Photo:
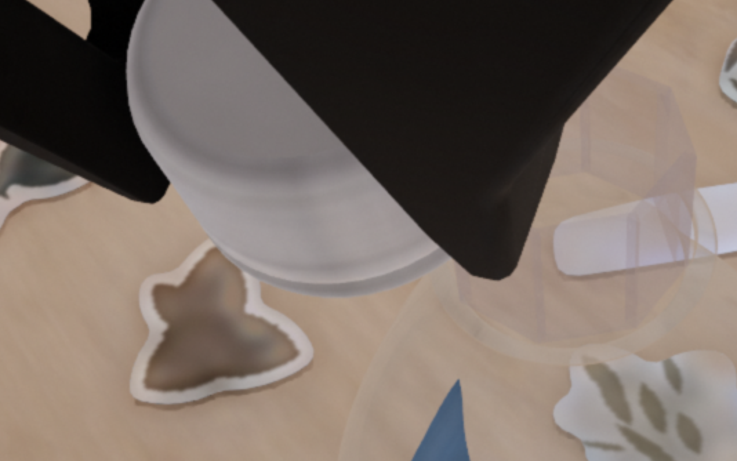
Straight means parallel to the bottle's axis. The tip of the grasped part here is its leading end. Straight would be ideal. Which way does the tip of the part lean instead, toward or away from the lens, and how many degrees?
Away from the lens, 13°
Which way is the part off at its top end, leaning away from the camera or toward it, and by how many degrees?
Toward the camera, 13°
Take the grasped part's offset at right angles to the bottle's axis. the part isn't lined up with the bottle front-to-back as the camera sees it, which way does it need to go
back, away from the camera
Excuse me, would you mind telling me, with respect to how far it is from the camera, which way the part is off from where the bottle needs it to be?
Too near the camera
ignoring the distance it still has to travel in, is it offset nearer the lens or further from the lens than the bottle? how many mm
nearer the lens, 5.5 mm
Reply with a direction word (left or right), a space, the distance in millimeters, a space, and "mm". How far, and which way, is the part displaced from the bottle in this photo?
left 20.4 mm
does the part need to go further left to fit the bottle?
no
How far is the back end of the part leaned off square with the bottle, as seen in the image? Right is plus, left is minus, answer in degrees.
-5°
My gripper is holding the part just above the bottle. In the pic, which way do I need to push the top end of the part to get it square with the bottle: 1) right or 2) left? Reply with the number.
1
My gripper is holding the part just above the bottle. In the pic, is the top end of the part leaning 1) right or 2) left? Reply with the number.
2
